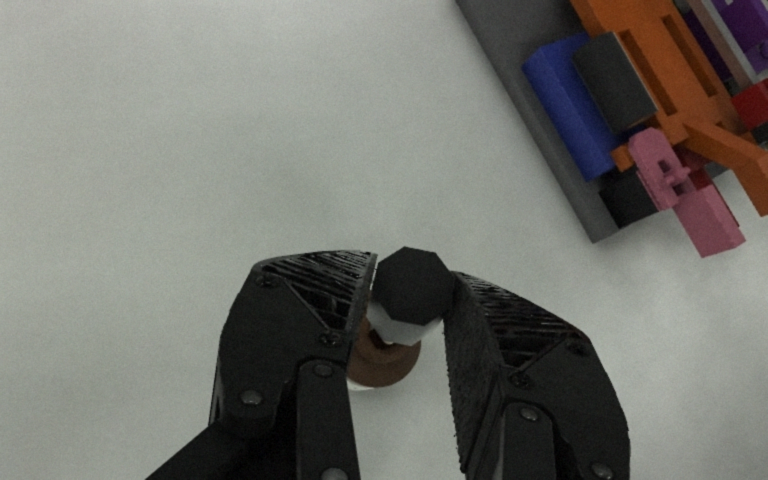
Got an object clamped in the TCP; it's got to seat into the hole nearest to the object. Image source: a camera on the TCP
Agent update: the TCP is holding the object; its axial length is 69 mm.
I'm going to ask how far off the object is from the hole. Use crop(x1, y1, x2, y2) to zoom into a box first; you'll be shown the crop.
crop(320, 290, 430, 400)
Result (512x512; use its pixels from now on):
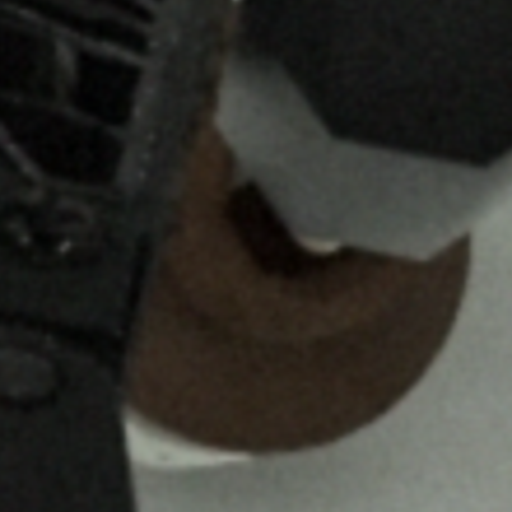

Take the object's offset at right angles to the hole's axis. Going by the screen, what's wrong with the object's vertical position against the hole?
It's low

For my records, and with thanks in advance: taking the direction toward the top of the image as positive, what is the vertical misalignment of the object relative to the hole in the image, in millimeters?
-2.6 mm

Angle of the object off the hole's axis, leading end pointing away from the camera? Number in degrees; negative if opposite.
9

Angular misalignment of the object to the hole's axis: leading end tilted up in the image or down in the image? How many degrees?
Down, 10°

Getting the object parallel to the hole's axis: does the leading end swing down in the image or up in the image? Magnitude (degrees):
Up, 10°
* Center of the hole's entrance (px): (309,200)
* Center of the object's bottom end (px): (318,230)
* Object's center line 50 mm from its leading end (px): (396,65)
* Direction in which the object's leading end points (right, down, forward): [-0.10, 0.37, 0.92]
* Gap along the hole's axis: 0.8 mm
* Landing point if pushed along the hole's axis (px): (315,231)
